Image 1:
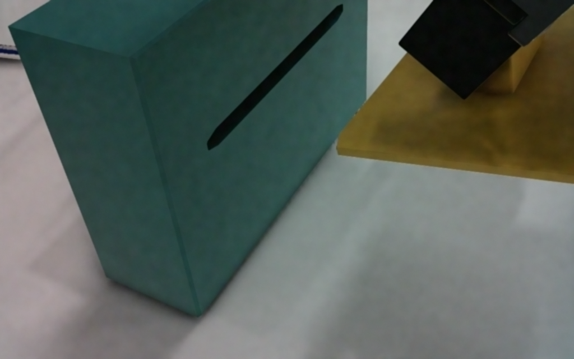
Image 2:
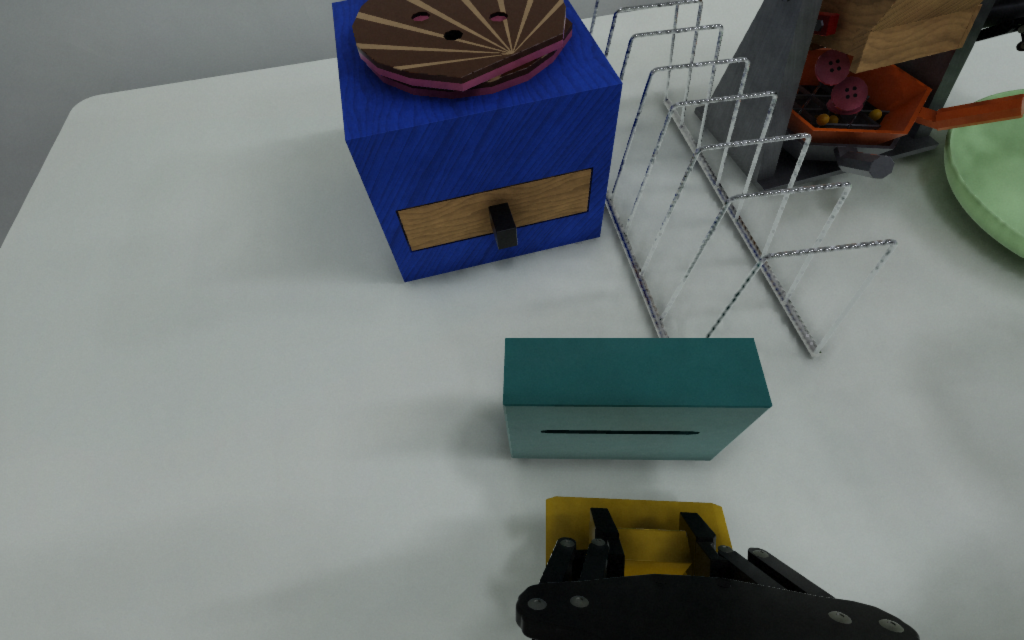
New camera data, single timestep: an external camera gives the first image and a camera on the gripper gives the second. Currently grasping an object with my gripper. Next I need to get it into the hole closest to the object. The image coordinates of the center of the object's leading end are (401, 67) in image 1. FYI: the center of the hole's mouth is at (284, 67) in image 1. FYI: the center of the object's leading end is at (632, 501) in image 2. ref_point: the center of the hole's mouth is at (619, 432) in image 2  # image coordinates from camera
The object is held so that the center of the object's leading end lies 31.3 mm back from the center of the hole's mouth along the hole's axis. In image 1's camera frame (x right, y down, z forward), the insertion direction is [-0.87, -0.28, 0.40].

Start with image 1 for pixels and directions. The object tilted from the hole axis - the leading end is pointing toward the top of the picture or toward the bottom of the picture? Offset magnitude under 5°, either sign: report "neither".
Down
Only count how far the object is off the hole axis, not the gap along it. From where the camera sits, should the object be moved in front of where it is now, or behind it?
behind
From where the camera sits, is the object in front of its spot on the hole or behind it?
in front
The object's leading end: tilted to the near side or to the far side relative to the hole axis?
Far side
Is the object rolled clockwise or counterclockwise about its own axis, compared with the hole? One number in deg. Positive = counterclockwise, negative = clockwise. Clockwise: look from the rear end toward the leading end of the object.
-1.1
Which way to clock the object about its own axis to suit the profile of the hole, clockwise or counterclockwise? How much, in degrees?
1.1° counterclockwise
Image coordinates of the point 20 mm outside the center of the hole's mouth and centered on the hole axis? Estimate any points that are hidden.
(354, 84)
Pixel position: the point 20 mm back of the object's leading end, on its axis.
(485, 70)
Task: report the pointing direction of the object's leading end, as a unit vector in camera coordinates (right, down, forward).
[-0.83, -0.13, 0.54]
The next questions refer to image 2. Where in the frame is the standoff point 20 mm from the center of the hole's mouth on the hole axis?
(623, 477)
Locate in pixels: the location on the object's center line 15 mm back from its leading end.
(637, 539)
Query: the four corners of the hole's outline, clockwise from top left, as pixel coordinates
(540, 429), (700, 431), (697, 434), (540, 433)
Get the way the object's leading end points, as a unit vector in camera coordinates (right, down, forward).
[0.05, -0.72, 0.69]
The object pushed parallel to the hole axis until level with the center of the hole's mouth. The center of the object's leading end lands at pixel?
(624, 427)
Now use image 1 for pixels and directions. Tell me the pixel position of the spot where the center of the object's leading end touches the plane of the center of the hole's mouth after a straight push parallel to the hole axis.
(285, 41)
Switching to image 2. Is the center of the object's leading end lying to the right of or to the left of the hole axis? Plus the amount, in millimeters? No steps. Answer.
2.6 mm right
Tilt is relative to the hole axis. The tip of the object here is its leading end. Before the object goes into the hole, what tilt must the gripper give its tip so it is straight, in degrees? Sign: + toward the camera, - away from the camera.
+11.8°
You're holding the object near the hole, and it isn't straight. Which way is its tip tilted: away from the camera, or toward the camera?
away
